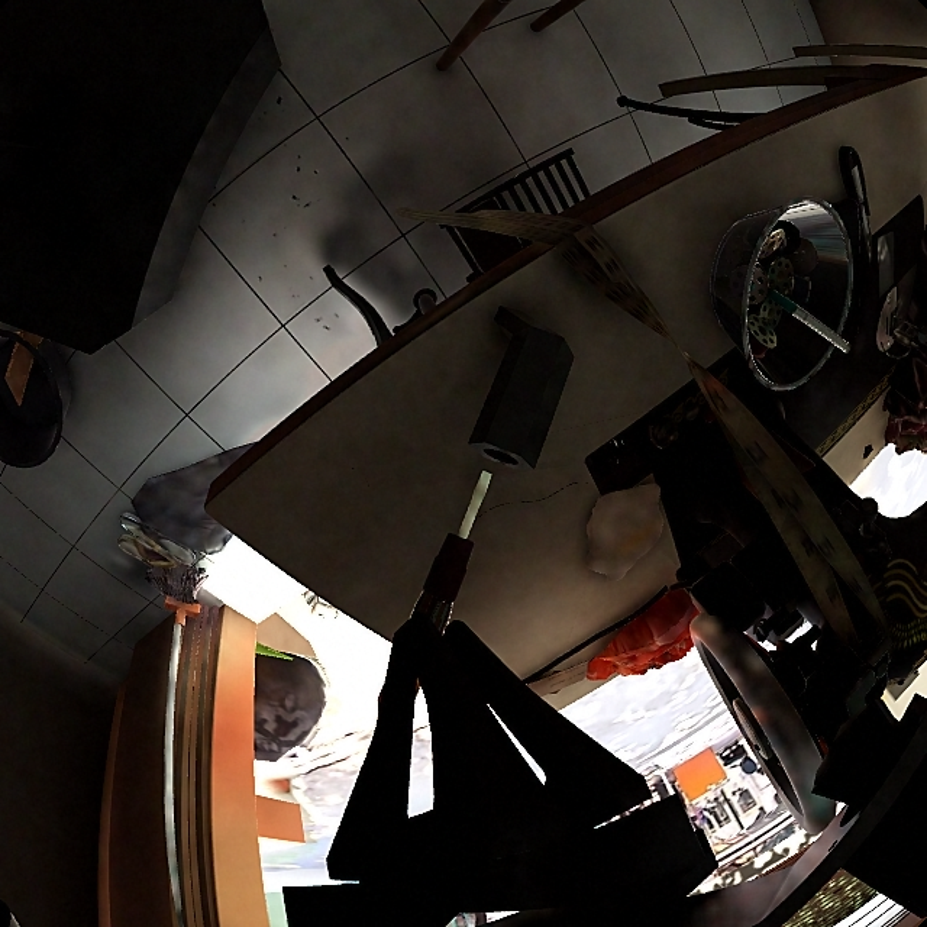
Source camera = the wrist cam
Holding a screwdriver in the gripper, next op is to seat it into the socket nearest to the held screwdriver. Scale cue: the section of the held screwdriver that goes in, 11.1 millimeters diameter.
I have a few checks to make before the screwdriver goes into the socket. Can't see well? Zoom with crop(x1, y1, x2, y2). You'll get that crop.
crop(400, 400, 590, 590)
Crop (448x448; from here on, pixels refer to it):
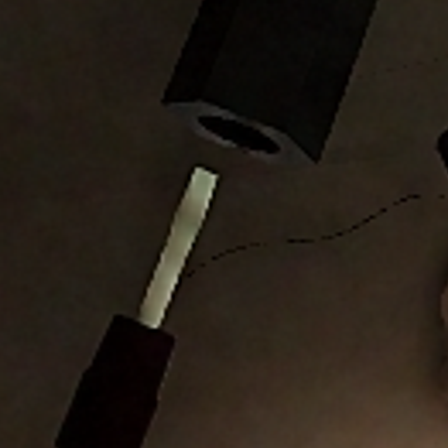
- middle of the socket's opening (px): (238, 134)
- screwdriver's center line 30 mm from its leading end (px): (124, 379)
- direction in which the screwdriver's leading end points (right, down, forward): [0.37, -0.92, 0.12]
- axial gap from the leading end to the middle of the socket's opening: 7 mm
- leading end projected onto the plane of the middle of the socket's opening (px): (225, 125)
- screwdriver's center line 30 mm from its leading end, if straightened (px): (123, 380)
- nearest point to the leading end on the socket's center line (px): (220, 179)

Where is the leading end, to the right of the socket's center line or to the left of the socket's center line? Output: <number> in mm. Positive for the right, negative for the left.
-2

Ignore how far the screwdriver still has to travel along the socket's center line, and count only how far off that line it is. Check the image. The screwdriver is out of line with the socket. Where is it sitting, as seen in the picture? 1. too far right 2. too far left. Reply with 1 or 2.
2

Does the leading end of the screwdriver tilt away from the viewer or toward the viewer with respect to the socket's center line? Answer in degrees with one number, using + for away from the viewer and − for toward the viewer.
-4

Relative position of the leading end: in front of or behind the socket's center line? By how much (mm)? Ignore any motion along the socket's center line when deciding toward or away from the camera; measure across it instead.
in front, 2 mm
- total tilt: 4°
